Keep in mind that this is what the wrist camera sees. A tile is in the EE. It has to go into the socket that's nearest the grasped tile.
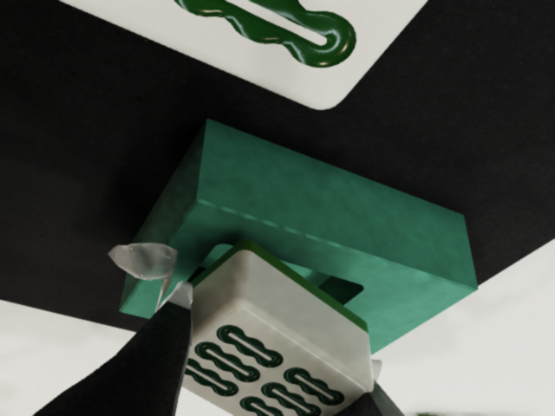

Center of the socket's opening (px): (268, 292)
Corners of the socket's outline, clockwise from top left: (218, 241), (368, 286), (307, 333), (172, 298)
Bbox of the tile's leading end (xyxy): [163, 233, 372, 378]
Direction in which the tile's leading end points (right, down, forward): [0.04, -0.60, 0.80]
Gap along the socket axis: 10.3 mm

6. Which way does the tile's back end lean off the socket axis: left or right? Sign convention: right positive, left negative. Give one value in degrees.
-1

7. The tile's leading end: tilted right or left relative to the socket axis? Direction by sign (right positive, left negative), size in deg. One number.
1

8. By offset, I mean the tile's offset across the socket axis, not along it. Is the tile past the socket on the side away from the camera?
No

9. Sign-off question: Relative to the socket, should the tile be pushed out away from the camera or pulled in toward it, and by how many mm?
Out away from the camera, 7.4 mm

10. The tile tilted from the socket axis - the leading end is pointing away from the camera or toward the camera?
Away

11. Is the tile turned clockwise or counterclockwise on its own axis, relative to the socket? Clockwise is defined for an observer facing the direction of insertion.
Clockwise

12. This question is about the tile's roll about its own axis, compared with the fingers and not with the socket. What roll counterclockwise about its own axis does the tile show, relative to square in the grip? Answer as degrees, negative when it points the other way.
-13
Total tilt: 16 deg
